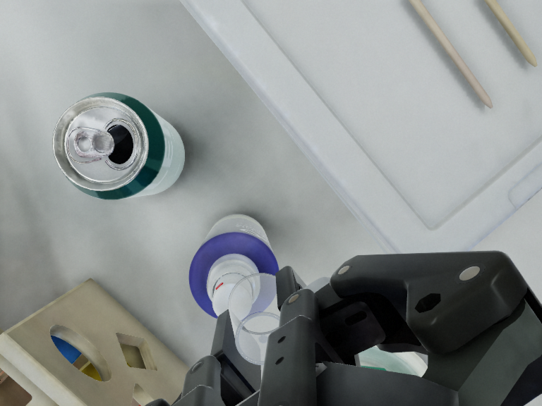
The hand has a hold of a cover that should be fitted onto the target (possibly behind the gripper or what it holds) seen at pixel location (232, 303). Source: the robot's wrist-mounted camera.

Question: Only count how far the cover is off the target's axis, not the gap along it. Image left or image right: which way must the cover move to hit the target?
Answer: Image left
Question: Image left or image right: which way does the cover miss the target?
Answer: Image right
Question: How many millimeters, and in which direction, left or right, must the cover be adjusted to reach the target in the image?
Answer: 11.9 mm, left
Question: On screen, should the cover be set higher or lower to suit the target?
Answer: lower
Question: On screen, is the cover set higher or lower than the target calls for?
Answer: higher
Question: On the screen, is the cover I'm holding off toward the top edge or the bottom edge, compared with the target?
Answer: top
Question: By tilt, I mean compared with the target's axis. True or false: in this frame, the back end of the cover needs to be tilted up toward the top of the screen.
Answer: True
